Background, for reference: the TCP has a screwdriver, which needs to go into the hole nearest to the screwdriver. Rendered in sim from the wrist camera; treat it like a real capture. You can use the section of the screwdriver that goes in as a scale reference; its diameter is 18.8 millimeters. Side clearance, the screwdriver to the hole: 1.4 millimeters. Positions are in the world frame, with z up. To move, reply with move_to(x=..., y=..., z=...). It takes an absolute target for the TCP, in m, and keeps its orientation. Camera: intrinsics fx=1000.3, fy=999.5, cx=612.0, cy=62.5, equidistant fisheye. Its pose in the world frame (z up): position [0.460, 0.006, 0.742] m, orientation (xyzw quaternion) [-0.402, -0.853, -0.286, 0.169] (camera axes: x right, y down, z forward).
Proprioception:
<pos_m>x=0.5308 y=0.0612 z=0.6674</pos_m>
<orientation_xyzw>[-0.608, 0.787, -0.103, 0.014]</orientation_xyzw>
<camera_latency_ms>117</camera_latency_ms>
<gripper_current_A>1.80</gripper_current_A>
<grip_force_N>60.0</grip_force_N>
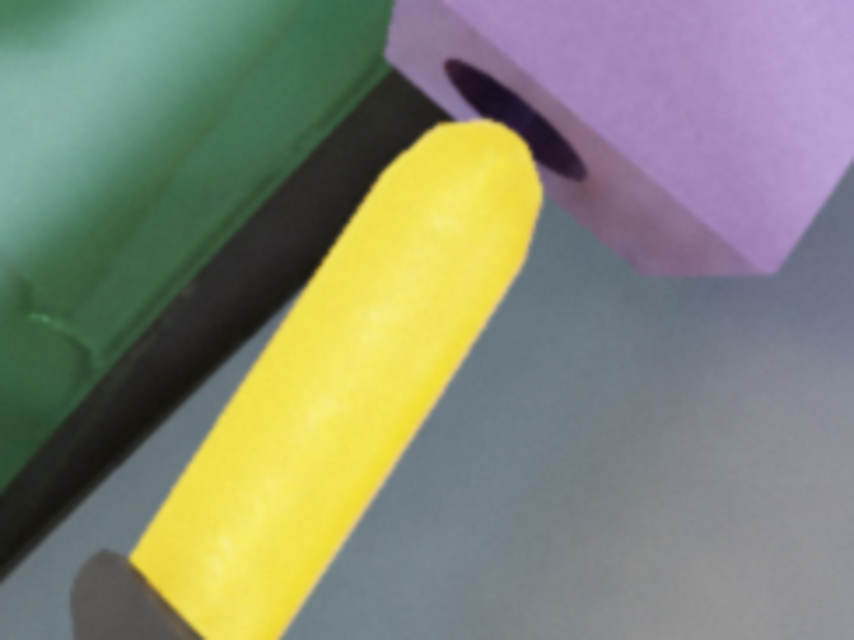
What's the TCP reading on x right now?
0.5308 m
